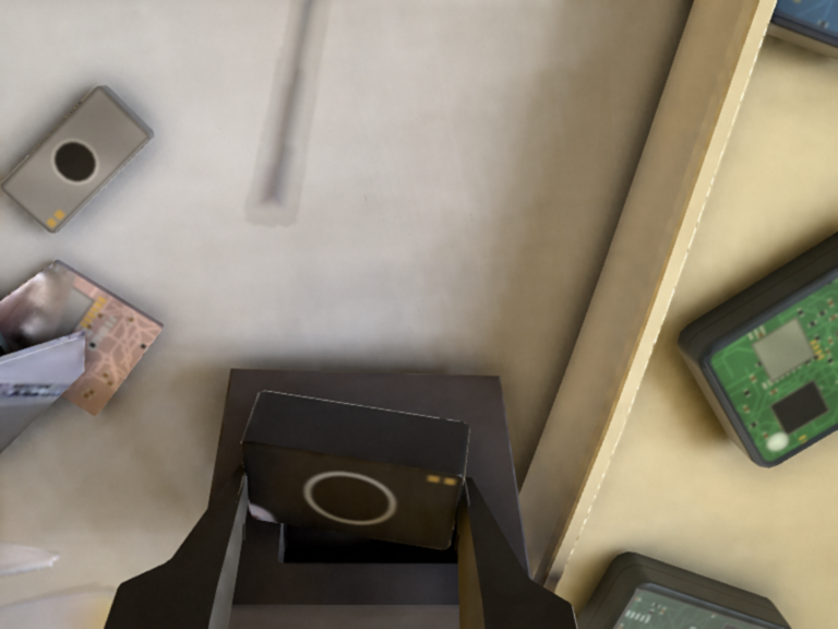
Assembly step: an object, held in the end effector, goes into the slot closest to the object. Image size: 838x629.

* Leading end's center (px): [354, 509]
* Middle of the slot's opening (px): [378, 535]
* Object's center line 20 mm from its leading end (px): [357, 444]
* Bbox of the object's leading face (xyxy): [248, 468, 454, 552]
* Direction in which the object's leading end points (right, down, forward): [-0.08, 0.70, 0.71]
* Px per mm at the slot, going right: 5.3
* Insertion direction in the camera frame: [-0.09, 0.72, 0.69]
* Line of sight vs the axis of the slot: 31 degrees
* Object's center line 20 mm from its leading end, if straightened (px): [358, 442]
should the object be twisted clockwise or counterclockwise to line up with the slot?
counterclockwise
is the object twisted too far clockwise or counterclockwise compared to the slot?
clockwise
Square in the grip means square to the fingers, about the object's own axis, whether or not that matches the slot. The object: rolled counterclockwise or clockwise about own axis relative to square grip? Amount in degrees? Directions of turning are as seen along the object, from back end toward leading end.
Clockwise, 8 degrees
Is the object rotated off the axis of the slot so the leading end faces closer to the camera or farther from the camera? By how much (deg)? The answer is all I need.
Farther, 1 degree
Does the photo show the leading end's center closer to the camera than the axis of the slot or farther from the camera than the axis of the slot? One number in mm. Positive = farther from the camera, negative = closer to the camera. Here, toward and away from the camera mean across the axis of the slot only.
0.3
